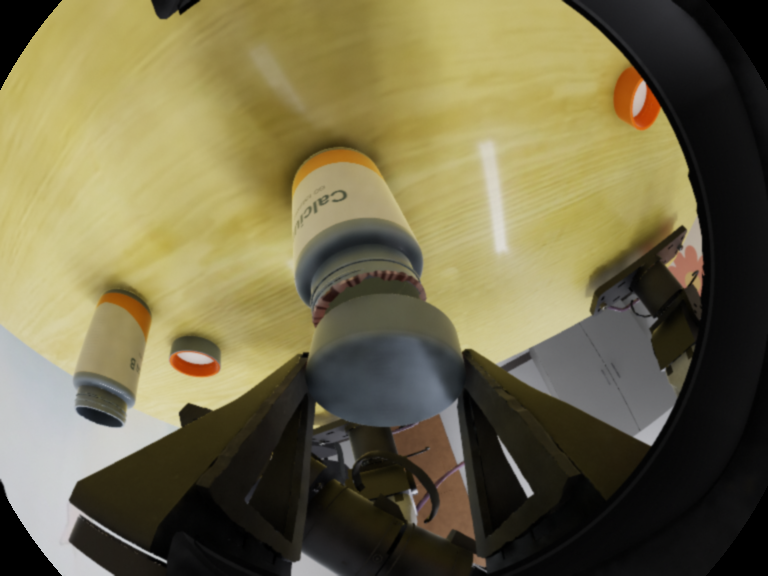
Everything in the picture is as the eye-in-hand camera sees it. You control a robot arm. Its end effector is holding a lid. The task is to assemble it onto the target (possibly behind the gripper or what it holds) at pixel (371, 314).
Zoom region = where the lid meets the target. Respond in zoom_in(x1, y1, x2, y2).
zoom_in(260, 200, 510, 450)
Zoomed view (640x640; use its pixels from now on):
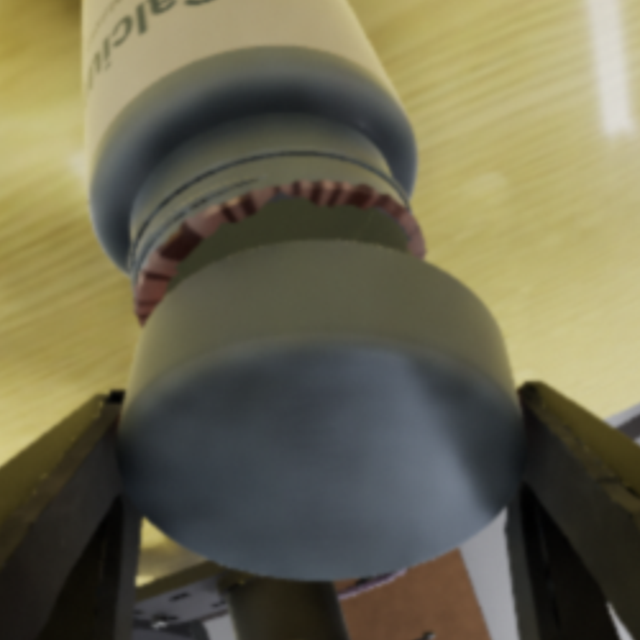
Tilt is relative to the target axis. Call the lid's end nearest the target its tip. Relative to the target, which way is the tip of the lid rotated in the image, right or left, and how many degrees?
Right, 12 degrees
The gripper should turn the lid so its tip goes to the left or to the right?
So the tip goes to the left.
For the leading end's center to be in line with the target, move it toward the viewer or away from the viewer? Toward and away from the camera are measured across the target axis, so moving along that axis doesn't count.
toward
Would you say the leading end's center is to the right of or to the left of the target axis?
right
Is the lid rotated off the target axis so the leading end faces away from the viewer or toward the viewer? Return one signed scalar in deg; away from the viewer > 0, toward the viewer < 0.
+15
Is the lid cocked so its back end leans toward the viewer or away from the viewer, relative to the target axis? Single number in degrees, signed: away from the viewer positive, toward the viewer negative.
-15
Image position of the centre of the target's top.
[286, 294]
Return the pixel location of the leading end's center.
[321, 389]
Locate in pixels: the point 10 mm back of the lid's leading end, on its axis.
[321, 448]
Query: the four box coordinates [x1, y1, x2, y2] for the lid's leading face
[134, 238, 508, 495]
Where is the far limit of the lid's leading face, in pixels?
[342, 495]
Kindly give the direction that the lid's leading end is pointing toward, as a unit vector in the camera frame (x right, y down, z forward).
[0.00, -0.58, 0.82]
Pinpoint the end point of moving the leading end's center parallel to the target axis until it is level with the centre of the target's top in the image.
[301, 323]
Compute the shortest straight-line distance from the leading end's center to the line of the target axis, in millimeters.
7.9
